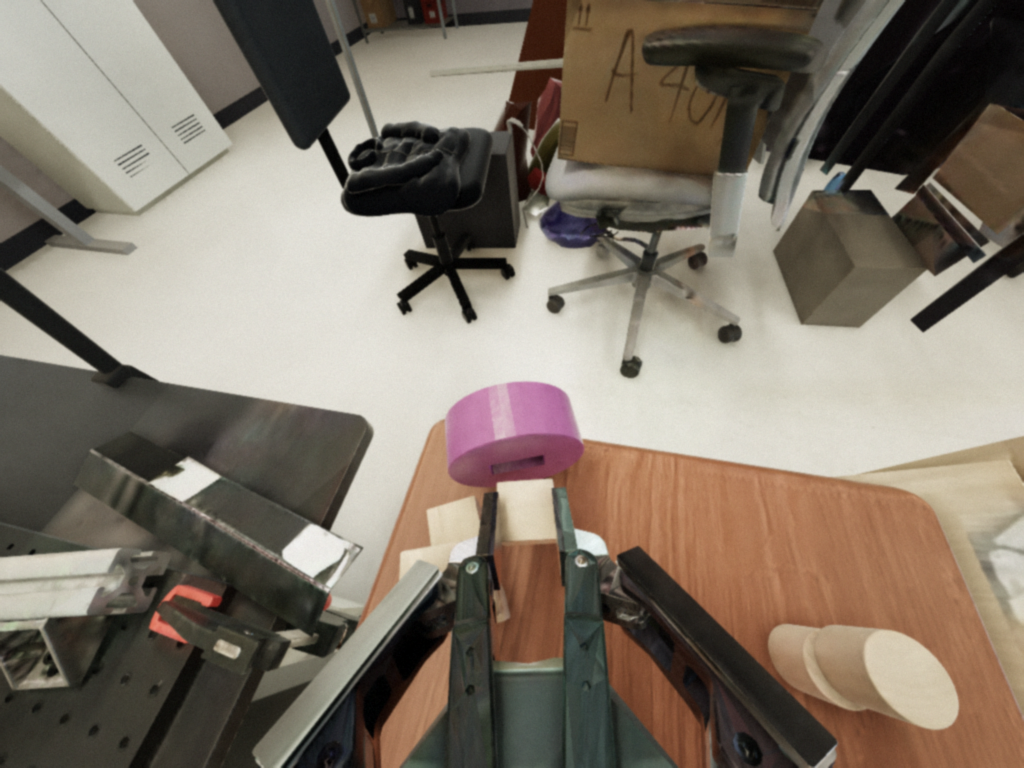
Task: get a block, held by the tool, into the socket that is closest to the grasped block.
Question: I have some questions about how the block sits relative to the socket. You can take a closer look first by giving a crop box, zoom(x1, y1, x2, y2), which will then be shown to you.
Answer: zoom(460, 430, 630, 600)
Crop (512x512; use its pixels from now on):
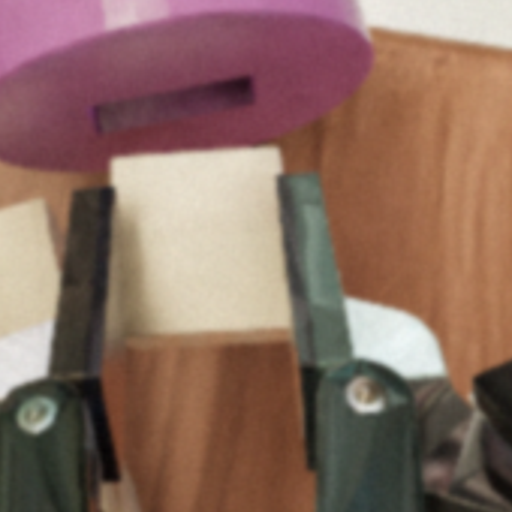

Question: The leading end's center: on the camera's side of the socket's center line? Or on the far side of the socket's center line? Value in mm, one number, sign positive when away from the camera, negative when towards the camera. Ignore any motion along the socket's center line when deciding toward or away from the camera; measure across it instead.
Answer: -2

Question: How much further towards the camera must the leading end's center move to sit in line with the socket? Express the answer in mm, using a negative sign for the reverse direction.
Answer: -2

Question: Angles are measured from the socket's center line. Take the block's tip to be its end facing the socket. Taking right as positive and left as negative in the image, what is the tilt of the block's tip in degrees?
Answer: 7°

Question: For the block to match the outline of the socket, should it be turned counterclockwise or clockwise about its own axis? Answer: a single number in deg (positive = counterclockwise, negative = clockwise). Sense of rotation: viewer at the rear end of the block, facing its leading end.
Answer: -1

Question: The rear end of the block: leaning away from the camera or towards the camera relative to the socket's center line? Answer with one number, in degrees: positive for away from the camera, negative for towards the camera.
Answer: -1
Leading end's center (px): [196, 162]
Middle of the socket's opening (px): [173, 105]
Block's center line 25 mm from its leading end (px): [206, 312]
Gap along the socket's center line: 12 mm
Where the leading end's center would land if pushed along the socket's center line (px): [185, 99]
